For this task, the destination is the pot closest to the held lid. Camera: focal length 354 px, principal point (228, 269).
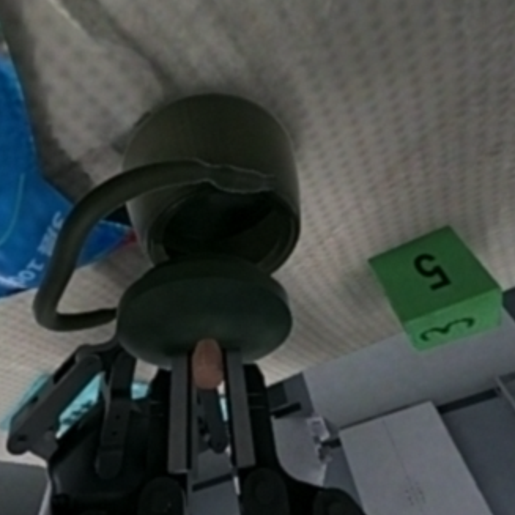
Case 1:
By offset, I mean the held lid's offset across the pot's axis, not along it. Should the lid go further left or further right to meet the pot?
right
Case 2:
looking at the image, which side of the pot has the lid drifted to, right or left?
left
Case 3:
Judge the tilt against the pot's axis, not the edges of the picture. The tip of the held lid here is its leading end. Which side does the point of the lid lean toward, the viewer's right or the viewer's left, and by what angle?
The viewer's right, 5°
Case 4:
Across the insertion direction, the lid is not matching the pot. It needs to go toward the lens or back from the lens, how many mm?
Back from the lens, 7.1 mm.
